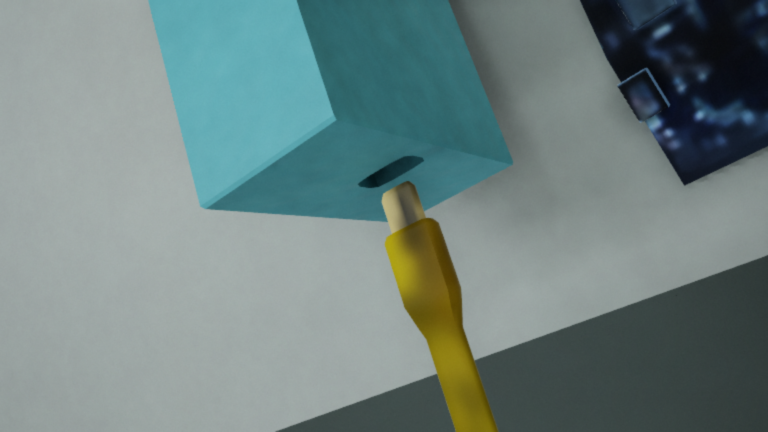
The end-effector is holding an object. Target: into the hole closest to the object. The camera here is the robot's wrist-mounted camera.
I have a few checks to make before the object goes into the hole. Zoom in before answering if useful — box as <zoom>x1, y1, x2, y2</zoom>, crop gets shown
<zoom>220, 90, 550, 420</zoom>
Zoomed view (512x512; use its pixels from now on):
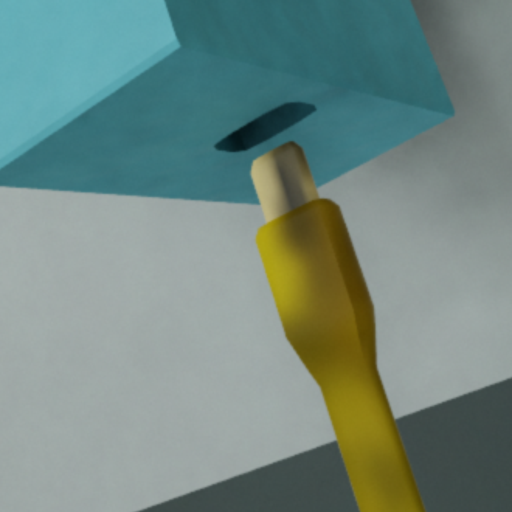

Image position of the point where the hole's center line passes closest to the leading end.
(277, 165)

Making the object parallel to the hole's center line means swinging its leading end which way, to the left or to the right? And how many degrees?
left, 1°

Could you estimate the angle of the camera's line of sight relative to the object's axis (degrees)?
72°

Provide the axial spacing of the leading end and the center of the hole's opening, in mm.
4.5 mm

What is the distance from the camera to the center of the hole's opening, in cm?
11.2 cm

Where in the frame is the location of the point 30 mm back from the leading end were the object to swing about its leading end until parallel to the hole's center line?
(371, 437)

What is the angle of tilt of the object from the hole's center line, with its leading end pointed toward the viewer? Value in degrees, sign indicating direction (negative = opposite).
0

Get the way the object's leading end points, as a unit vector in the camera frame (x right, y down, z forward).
[-0.29, -0.91, 0.28]

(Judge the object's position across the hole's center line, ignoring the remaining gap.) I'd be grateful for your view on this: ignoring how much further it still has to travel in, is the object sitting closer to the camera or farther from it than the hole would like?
closer

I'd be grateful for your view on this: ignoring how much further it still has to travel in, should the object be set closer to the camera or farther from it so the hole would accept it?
farther

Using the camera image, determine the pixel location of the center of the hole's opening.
(264, 127)

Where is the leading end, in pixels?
(273, 152)

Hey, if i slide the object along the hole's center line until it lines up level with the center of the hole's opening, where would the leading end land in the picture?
(260, 113)
